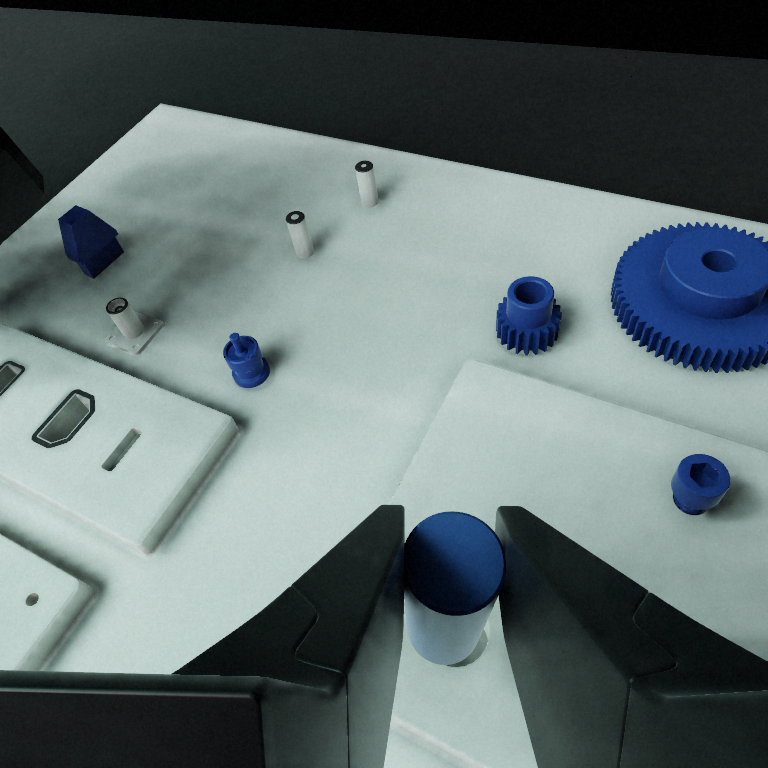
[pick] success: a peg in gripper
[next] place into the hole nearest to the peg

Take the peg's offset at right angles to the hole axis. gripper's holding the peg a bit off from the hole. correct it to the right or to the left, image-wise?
to the right
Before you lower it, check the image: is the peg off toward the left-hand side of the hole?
Yes
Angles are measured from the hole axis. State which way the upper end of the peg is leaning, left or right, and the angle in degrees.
Right, 4 degrees
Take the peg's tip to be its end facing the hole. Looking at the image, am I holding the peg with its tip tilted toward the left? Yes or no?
Yes
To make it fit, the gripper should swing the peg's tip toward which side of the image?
Right
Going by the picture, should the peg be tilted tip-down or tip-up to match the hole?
tip-down
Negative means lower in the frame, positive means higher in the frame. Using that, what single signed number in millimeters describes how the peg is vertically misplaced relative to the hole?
-5 mm
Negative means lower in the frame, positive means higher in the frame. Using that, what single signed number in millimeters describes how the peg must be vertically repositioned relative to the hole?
+5 mm
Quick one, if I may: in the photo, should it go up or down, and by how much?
Up, 5 mm
